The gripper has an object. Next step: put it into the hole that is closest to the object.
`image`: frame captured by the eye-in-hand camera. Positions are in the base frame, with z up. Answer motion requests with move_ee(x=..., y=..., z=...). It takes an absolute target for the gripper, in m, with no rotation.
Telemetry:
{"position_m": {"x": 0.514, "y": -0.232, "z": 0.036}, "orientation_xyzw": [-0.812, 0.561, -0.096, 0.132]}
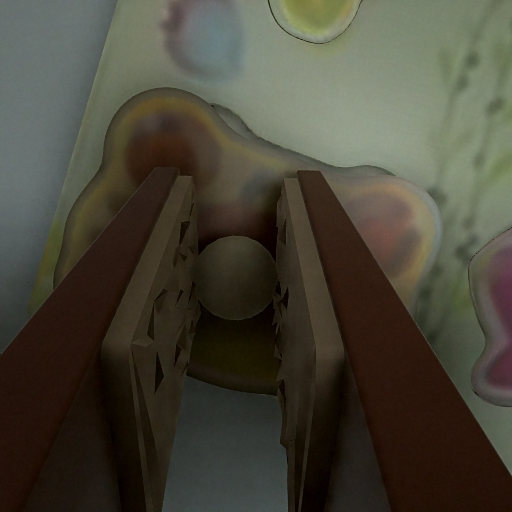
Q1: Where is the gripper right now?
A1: {"x": 0.514, "y": -0.232, "z": 0.036}
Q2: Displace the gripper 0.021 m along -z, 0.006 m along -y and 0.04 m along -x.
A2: move_ee(x=0.474, y=-0.238, z=0.015)
